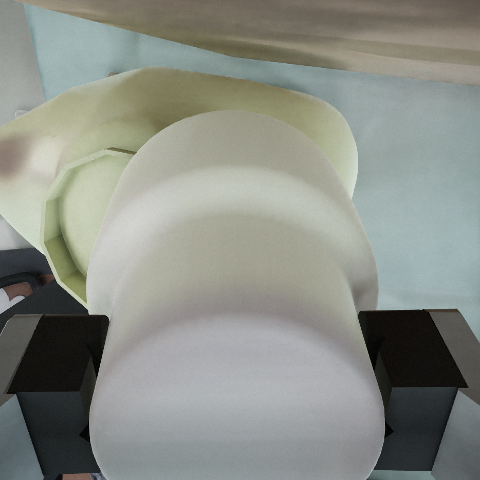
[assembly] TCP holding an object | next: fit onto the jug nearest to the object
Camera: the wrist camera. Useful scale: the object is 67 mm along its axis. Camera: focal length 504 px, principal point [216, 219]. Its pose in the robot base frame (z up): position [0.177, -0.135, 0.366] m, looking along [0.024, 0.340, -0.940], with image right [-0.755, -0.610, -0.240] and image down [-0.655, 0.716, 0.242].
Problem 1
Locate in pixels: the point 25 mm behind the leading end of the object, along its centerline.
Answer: [230, 276]

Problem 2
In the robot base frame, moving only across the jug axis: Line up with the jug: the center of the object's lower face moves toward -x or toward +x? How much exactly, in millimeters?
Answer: 21 mm +x

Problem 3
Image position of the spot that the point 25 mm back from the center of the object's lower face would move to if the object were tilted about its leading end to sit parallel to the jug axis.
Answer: [202, 254]

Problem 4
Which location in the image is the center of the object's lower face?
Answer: [229, 223]

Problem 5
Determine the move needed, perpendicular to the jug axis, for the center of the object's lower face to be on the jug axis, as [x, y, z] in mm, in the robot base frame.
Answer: [20.9, 28.5, 0.0]

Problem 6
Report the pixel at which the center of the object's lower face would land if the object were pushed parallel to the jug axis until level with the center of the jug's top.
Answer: [235, 215]

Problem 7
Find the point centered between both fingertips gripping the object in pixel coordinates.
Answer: [232, 335]

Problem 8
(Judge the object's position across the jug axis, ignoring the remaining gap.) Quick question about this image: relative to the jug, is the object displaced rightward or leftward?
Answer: It's displaced rightward.

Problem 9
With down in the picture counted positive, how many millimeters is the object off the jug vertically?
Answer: -9 mm

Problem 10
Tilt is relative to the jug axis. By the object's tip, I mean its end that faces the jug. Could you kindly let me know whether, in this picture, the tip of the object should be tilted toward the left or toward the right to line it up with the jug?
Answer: The tip should be tilted toward the right.

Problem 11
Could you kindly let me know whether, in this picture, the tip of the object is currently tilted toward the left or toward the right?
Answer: The tip is tilted toward the left.

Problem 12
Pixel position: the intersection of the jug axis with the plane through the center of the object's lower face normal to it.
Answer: [105, 248]

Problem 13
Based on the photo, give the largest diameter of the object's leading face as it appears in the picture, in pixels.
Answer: 231

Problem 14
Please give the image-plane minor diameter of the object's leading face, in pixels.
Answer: 208

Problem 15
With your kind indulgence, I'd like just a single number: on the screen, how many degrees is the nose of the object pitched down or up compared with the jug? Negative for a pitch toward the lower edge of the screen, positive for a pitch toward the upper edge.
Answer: +10°

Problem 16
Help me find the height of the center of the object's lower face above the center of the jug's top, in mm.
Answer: 8

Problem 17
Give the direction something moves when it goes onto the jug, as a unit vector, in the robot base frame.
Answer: [0.00, 0.00, -1.00]

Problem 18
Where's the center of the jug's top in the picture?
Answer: [118, 239]

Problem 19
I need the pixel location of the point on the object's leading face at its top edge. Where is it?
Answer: [230, 108]

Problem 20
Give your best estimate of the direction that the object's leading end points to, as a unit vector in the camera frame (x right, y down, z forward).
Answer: [0.01, -0.42, 0.91]

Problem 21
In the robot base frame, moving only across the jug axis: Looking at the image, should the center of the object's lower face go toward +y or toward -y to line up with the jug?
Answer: +y
